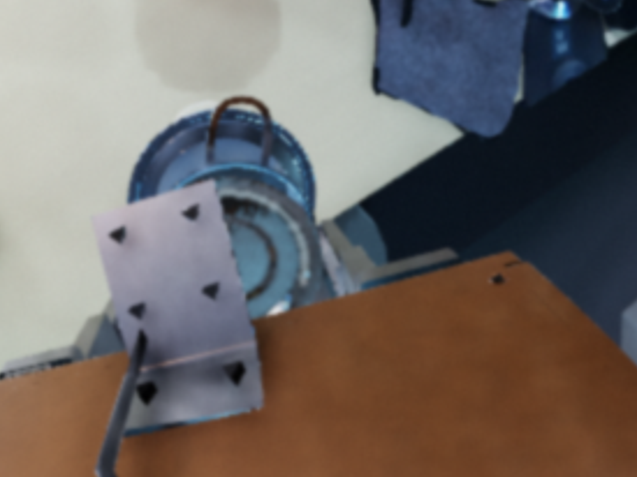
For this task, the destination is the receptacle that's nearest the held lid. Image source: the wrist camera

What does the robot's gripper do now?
Tilt the held lid's rear end 6 deg right and 4 deg to the far side, pivoting on its leading end. Move the held lid 4 mm right and 3 mm to the near side. Then push it straight in.
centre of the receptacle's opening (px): (233, 243)
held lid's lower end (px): (228, 260)
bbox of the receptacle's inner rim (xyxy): [155, 167, 310, 308]
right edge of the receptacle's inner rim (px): (310, 225)
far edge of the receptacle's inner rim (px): (248, 306)
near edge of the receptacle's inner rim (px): (216, 169)
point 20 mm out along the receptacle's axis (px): (240, 267)
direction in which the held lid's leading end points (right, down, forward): [-0.07, -0.49, 0.87]
